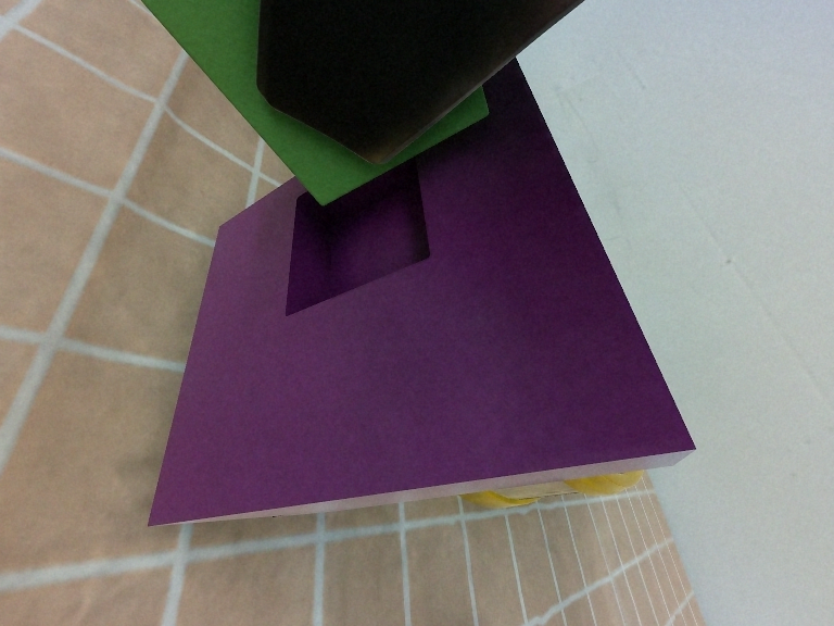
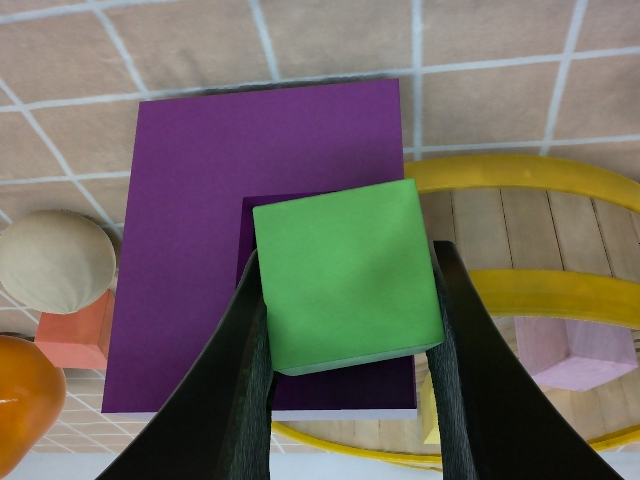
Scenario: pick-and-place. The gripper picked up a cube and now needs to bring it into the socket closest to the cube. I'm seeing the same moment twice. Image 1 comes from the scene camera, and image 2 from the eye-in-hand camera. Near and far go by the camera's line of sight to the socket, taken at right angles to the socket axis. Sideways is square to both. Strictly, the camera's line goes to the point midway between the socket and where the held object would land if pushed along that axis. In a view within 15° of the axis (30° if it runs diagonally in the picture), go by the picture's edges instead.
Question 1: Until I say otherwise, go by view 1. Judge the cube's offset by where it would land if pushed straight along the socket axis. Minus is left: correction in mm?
-19.6 mm
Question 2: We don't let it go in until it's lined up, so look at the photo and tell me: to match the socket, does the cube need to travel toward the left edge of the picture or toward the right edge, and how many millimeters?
Toward the left edge, 19.6 mm
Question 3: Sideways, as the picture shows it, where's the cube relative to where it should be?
Too far right
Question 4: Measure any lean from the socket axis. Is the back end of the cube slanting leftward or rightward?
It slants rightward.
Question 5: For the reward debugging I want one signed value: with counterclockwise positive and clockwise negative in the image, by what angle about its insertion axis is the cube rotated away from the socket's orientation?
9°
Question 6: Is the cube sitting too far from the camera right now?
Yes
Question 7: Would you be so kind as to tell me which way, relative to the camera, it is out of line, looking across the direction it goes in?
Away from the camera
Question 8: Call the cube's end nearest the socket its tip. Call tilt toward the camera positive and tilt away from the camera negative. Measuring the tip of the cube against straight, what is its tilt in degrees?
+2°
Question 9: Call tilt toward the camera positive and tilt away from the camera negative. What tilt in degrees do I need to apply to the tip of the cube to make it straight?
-2°
